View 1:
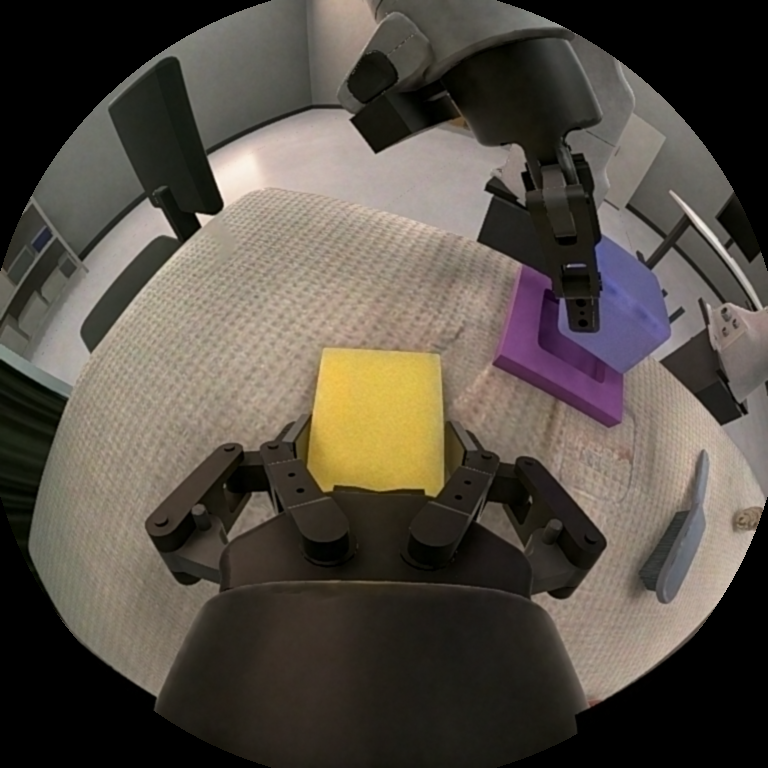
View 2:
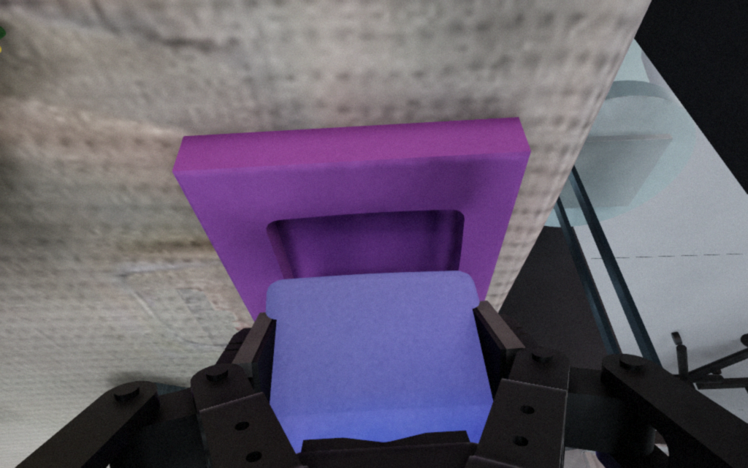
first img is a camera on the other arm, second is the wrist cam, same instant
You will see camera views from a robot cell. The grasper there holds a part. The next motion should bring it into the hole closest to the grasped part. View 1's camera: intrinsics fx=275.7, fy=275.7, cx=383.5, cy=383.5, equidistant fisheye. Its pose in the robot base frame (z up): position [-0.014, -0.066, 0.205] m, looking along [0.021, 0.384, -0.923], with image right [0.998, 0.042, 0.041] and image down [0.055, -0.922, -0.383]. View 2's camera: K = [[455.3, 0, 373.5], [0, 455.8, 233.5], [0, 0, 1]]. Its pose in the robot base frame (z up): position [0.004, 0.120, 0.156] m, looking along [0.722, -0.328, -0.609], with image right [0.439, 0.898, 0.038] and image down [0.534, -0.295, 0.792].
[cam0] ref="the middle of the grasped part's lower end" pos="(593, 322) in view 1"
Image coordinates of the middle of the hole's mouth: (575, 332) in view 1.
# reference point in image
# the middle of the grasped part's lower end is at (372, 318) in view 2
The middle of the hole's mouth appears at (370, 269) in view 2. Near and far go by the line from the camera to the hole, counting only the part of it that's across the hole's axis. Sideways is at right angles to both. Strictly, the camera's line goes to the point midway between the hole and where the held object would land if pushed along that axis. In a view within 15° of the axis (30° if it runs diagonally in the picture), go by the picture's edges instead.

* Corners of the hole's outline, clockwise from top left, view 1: (544, 285), (604, 322), (604, 386), (535, 345)
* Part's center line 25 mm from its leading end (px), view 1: (611, 304)
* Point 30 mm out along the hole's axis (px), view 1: (596, 311)
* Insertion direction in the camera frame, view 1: [-0.04, 0.38, 0.92]
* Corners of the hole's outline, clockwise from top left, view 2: (261, 218), (470, 207), (451, 307), (297, 315)
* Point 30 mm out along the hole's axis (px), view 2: (373, 338)
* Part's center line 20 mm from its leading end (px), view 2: (375, 368)
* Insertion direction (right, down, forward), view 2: [-0.04, -0.79, 0.61]
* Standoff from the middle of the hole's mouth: 19.6 mm
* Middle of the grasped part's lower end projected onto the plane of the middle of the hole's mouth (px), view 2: (371, 276)
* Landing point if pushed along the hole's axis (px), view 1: (579, 335)

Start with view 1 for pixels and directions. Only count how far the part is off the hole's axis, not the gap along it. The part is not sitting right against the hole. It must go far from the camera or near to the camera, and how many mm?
Near to the camera, by 2.4 mm.

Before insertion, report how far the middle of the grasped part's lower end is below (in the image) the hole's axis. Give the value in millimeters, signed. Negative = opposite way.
4.4

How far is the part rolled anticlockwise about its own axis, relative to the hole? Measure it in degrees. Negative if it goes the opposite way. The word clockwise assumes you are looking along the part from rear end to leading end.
-2.0

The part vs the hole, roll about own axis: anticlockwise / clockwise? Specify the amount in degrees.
2.0 deg clockwise
